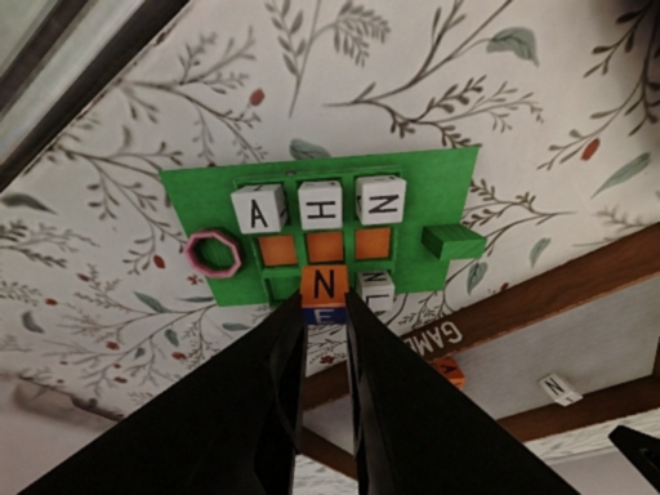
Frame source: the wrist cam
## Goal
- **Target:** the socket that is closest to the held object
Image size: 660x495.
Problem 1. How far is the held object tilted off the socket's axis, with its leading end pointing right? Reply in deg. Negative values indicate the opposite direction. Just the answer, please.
1

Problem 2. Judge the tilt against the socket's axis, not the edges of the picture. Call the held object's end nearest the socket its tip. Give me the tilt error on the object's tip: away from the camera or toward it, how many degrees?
Toward the camera, 21°

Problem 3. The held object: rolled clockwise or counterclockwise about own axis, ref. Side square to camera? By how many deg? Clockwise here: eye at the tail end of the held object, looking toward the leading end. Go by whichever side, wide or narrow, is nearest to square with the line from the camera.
3° counterclockwise
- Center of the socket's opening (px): (325, 250)
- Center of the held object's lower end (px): (325, 276)
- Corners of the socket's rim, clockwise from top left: (303, 234), (344, 231), (345, 265), (308, 267)
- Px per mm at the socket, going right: 1.6
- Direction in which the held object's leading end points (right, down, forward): [0.00, -0.74, 0.67]
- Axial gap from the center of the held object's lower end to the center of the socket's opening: 26.3 mm
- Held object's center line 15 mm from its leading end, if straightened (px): (326, 297)
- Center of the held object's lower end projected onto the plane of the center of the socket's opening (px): (325, 250)
